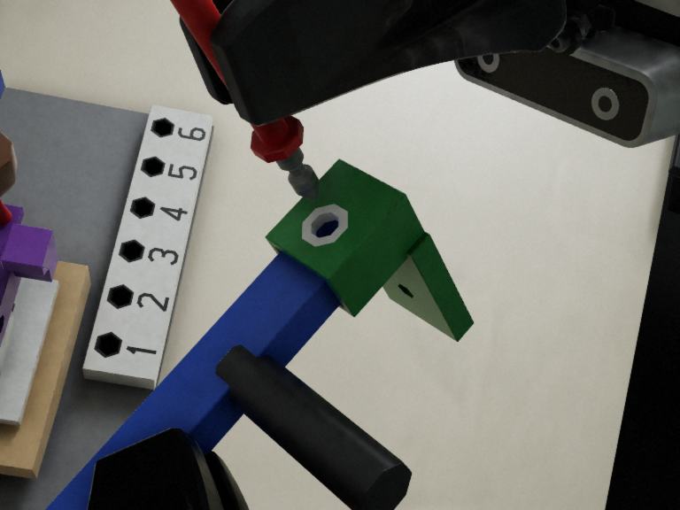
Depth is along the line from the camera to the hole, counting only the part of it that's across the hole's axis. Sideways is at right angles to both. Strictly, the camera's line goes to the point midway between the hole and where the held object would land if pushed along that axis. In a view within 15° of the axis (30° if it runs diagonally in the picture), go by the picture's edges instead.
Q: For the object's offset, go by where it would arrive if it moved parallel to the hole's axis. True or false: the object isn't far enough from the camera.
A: False
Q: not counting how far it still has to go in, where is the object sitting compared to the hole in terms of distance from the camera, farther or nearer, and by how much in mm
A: farther, 7.2 mm
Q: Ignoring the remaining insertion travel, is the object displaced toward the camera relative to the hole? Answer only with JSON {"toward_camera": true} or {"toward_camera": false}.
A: {"toward_camera": false}
